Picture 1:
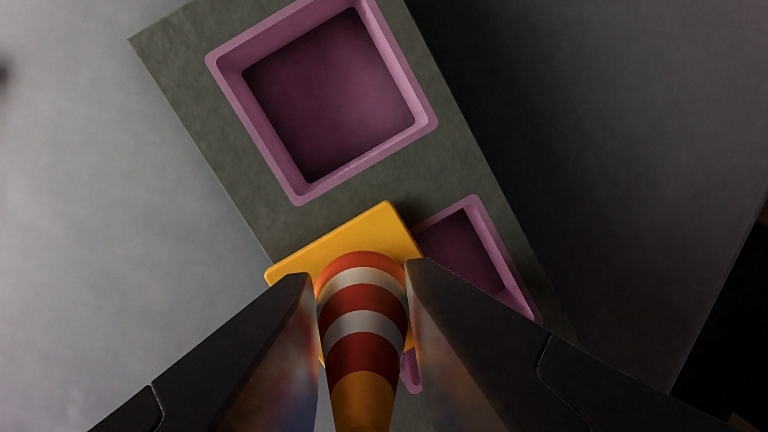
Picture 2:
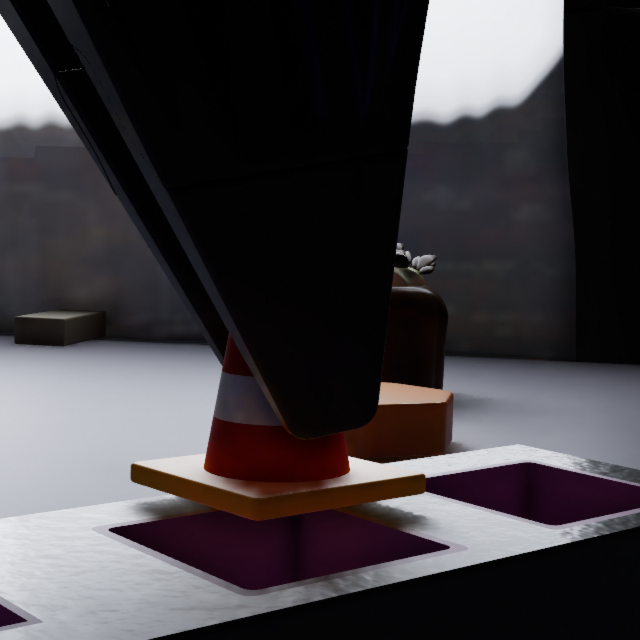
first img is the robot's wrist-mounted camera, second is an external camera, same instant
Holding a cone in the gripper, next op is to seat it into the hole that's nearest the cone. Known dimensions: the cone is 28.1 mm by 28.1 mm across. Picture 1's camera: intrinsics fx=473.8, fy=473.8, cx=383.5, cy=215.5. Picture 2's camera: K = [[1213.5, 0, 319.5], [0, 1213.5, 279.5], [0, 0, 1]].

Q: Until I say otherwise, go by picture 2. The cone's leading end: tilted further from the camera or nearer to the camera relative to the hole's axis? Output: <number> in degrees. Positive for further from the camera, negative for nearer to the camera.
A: -1

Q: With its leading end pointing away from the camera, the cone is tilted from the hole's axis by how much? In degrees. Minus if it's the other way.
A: -1

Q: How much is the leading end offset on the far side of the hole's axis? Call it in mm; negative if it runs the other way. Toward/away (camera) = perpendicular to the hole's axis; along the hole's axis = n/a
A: 16

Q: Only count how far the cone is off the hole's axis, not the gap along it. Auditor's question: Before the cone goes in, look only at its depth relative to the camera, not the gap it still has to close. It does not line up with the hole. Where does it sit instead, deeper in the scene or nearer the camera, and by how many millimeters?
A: Deeper in the scene, 16 mm
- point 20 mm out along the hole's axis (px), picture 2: (281, 368)
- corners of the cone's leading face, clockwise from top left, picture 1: (264, 270), (389, 197), (459, 316), (339, 383)

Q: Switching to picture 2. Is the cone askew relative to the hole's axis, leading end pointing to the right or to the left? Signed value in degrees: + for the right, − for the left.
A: 0
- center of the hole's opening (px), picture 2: (277, 538)

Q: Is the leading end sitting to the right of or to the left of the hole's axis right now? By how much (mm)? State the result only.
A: 0 mm
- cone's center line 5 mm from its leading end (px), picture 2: (277, 449)
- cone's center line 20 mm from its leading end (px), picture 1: (363, 338)
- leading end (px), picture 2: (276, 487)
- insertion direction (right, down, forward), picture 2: [-0.03, 1.00, 0.05]
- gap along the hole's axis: 2 mm
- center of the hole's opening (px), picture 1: (442, 298)
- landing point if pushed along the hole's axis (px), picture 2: (276, 505)
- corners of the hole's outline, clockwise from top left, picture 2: (104, 528), (297, 498), (454, 547), (250, 591)
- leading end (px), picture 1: (363, 293)
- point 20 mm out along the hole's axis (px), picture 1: (464, 342)

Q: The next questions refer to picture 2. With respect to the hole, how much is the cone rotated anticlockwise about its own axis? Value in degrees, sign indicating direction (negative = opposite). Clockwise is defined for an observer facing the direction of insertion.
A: 1
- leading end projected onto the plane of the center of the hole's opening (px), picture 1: (363, 289)

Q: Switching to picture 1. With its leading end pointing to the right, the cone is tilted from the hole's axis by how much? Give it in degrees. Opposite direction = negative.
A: 1
